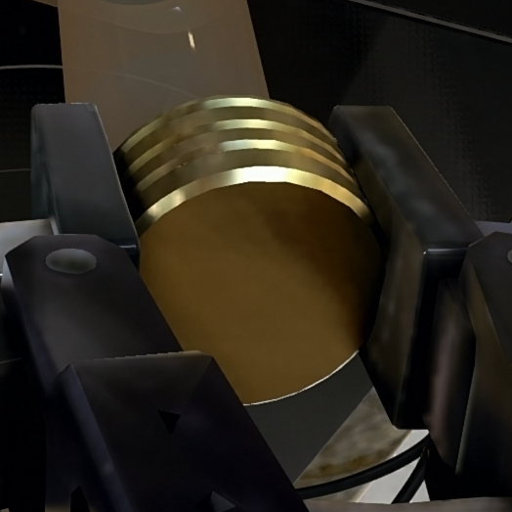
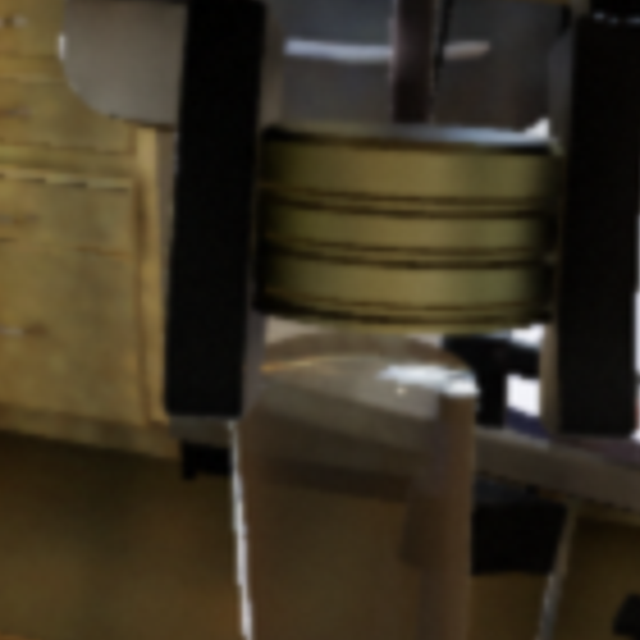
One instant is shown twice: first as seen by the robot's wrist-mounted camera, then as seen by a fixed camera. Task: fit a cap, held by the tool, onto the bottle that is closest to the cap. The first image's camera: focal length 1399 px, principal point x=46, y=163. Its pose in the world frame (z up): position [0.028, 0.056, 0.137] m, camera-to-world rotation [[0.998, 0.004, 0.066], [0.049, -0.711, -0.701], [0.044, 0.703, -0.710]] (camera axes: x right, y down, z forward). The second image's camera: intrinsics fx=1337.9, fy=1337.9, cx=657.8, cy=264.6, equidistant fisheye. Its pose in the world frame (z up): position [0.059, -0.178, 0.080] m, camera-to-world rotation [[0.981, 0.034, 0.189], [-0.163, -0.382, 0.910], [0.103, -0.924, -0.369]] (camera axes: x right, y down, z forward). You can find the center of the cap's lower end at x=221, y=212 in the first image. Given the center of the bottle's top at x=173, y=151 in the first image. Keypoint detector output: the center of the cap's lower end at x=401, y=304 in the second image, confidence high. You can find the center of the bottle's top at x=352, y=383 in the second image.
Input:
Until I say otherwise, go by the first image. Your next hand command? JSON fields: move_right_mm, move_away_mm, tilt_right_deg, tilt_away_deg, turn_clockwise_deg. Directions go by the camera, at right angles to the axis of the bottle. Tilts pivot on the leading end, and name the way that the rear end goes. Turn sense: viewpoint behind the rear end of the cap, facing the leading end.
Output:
{"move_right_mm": -4.3, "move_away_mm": -2.0, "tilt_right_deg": -4, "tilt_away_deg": 13, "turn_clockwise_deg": 0}

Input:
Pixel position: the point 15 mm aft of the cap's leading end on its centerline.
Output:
x=246, y=289

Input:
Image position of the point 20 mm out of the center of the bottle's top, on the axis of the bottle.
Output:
x=193, y=279

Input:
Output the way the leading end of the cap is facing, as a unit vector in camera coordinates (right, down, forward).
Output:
[-0.07, -0.51, 0.86]

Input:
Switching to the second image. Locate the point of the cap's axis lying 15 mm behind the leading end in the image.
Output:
x=409, y=147

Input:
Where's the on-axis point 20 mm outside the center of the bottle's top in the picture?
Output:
x=355, y=192

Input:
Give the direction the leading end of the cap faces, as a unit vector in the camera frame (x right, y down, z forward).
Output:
[-0.07, 0.99, 0.14]

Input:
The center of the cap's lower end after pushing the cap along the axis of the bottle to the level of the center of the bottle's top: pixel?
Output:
x=399, y=388

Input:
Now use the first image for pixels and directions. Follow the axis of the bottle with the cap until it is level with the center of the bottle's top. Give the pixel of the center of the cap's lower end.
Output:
x=211, y=157
